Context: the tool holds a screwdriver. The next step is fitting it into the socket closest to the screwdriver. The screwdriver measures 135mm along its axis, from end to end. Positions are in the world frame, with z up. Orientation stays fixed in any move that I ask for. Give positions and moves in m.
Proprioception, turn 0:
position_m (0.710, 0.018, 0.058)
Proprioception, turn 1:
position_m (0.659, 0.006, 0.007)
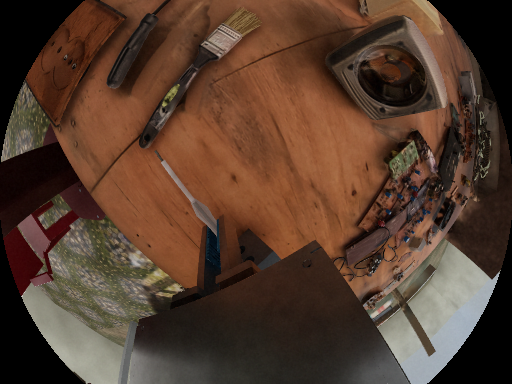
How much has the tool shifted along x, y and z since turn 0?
(-0.051, -0.012, -0.051)
